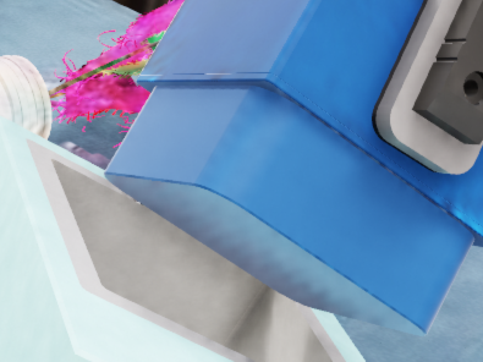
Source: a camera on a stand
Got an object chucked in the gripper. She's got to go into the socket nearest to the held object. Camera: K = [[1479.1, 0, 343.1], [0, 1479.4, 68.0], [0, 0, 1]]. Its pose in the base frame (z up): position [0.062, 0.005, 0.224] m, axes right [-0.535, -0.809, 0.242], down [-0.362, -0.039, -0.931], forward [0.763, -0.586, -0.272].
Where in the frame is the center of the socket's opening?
[201, 280]
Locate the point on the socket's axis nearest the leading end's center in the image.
[240, 223]
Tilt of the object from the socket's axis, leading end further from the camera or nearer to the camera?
Nearer
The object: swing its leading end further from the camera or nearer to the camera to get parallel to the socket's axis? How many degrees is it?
Further, 22 deg
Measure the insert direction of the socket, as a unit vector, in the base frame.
[0.07, 0.37, -0.93]
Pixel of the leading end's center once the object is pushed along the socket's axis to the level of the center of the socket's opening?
[218, 312]
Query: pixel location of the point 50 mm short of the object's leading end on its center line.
[369, 52]
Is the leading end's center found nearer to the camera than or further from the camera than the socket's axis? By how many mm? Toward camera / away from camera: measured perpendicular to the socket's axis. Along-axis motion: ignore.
Nearer, 13.4 mm
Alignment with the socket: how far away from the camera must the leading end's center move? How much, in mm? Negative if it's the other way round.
13.4
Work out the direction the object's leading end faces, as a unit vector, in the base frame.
[-0.27, 0.51, -0.81]
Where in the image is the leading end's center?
[259, 253]
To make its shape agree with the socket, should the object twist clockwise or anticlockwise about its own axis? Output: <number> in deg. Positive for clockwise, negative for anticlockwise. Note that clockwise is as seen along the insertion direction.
-1
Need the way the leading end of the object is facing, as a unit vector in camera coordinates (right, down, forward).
[-0.46, 0.84, -0.29]
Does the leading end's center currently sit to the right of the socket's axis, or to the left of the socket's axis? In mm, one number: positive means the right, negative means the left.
6.9
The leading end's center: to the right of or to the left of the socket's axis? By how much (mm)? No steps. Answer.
Right, 6.9 mm
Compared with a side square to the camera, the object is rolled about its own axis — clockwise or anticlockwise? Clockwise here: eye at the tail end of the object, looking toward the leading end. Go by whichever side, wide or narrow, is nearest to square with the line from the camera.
Anticlockwise
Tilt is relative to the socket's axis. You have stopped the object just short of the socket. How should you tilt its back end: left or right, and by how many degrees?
Right, 5°
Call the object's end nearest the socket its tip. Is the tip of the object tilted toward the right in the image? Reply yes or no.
yes
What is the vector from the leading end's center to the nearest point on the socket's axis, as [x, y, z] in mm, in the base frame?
[14.6, -3.7, -0.4]
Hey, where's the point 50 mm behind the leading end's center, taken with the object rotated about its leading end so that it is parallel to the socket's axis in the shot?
[394, 54]
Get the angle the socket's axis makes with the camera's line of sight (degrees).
75 deg
